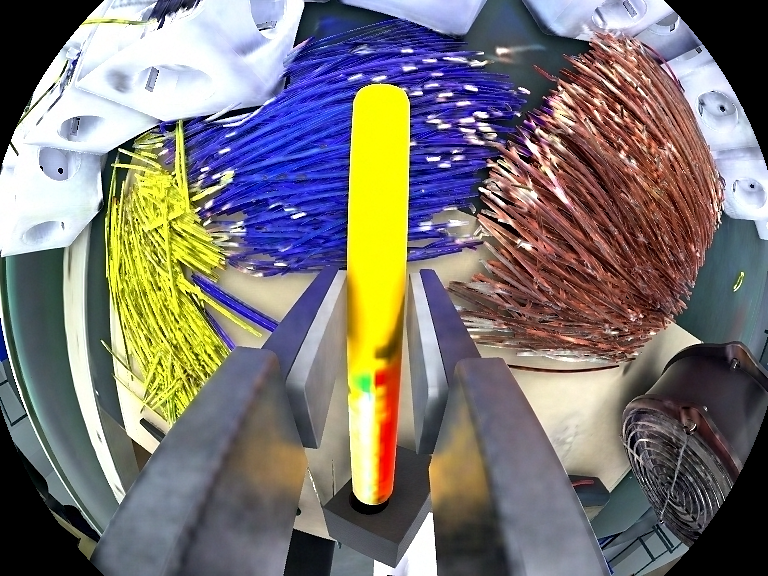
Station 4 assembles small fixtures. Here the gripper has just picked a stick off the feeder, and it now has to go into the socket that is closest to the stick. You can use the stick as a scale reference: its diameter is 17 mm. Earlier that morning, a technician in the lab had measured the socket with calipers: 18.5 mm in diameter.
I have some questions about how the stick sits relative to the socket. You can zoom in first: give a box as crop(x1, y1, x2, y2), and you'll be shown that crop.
crop(260, 350, 460, 550)
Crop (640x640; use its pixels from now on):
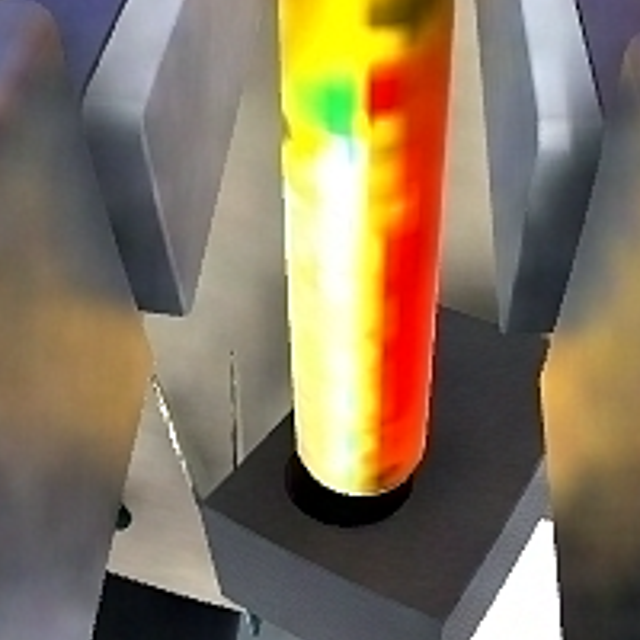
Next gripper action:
Shift the stick 1.7 mm left and 2.2 mm farther from the camera. Then guide it straight in.
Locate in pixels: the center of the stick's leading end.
(360, 453)
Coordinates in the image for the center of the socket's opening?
(348, 476)
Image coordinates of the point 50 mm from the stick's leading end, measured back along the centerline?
(363, 167)
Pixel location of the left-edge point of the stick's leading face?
(300, 452)
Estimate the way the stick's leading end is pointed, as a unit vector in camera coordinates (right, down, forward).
[-0.03, 0.98, 0.18]
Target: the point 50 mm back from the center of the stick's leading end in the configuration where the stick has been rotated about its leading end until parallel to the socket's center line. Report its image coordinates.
(358, 173)
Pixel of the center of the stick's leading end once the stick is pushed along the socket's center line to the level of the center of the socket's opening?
(360, 488)
